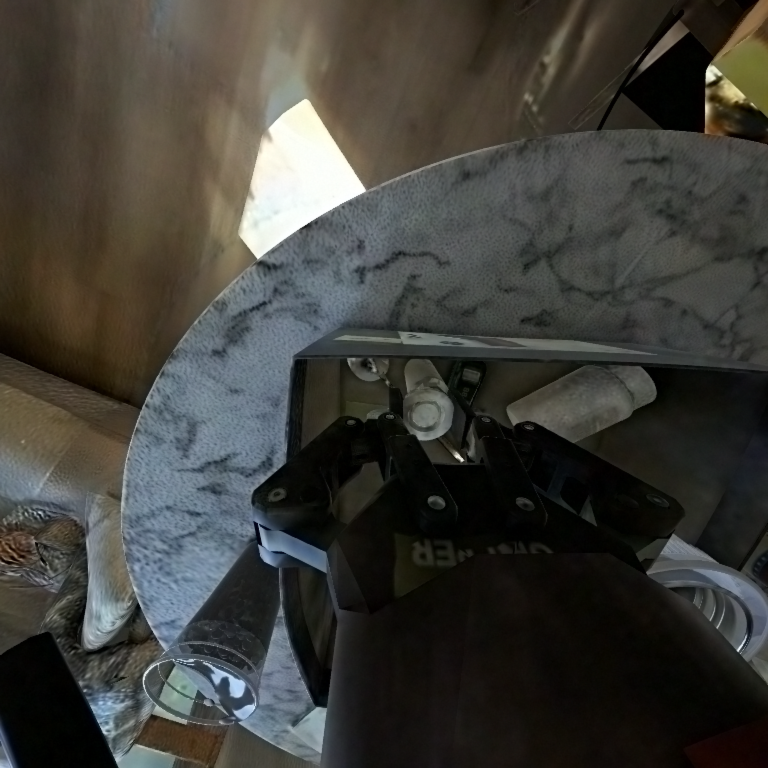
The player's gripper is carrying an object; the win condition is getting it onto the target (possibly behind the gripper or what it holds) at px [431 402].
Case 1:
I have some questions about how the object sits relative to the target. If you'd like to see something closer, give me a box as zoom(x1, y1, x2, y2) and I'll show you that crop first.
zoom(380, 370, 480, 470)
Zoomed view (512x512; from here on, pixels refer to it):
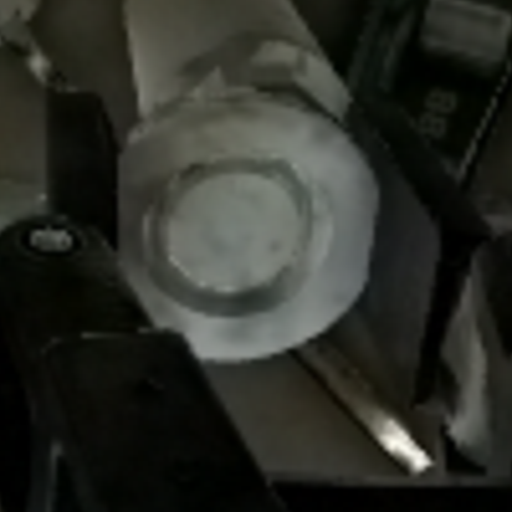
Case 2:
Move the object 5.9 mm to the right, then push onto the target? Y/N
No. Tilt the object's rear end 5° nearer to the camera, pivoting on its leading end. Then make that move, and guide it straight on.
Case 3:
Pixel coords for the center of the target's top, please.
(261,165)
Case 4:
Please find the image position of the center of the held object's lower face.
(219,188)
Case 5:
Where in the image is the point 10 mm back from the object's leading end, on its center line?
(232,227)
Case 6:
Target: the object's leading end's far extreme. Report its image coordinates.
(250,280)
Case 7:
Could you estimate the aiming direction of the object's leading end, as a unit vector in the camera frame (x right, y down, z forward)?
[-0.01, -0.38, 0.93]
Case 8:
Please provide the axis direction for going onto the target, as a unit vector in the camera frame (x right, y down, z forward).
[0.03, -0.30, 0.95]
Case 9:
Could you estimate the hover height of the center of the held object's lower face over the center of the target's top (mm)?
1.8
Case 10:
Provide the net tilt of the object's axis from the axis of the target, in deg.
5
